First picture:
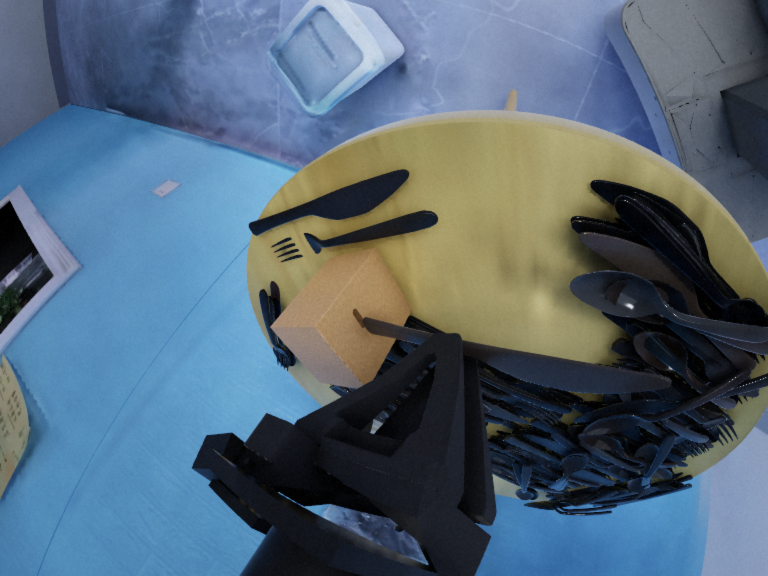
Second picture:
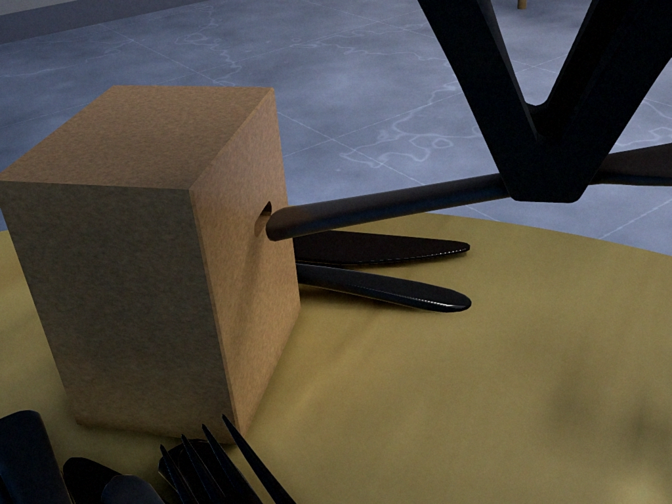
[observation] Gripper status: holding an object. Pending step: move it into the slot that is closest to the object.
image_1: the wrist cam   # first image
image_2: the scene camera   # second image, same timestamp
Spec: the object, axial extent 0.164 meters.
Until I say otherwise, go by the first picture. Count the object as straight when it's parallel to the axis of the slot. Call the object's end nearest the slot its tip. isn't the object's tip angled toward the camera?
no
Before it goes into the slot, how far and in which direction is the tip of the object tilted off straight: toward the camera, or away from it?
10° away from the camera
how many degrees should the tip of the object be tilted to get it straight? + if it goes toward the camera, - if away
+10°
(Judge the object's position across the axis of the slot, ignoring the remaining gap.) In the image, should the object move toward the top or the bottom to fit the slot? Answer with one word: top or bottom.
top
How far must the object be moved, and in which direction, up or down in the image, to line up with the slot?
4.3 mm up
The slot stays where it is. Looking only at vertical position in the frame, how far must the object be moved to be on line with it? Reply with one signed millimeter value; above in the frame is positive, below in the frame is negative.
+4.3 mm
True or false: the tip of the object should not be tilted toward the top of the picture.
True
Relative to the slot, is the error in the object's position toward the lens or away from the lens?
Away from the lens
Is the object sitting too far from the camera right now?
Yes
